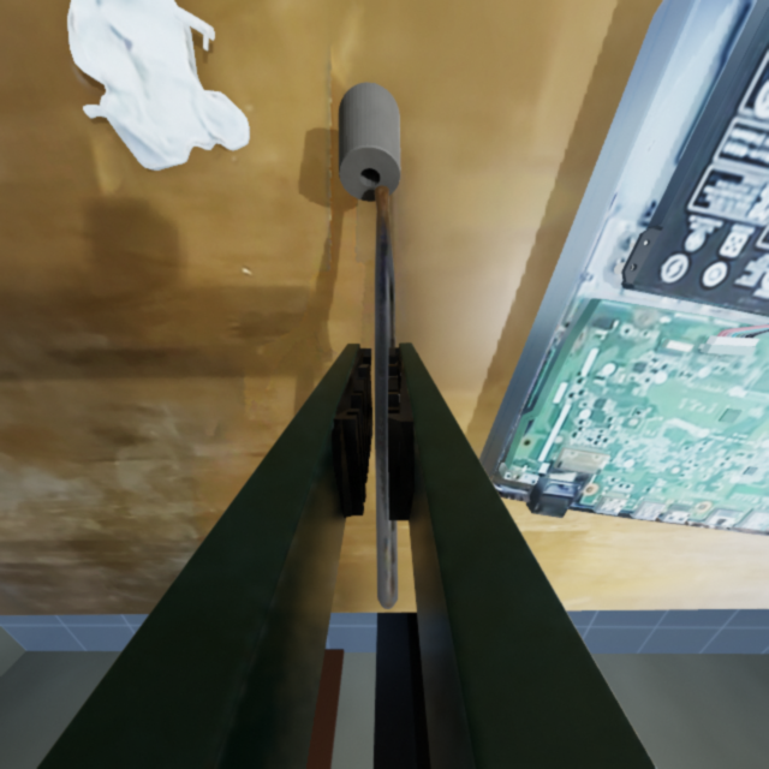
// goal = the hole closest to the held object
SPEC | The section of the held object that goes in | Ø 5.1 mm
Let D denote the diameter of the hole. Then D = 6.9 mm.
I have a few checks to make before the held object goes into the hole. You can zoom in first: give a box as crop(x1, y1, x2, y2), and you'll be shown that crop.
crop(280, 150, 420, 290)
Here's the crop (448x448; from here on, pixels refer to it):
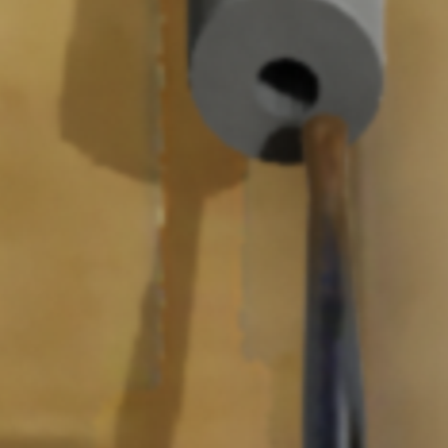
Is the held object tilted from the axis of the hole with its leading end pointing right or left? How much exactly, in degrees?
0 deg
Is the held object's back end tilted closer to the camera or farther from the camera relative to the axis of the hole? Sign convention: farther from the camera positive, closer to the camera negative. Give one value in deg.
+1
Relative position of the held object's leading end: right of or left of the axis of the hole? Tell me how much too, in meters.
right, 0.0040 m
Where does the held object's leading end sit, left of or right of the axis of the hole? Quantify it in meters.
right, 0.0040 m
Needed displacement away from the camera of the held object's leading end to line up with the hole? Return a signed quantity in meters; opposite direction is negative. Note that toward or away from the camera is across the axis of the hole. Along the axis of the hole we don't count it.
-0.0022
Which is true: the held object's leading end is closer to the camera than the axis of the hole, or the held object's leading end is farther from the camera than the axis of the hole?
farther
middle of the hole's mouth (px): (286, 88)
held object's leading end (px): (324, 133)
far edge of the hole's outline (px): (287, 117)
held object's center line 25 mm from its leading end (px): (327, 363)
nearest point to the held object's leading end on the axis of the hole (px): (287, 115)
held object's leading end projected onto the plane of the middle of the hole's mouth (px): (324, 107)
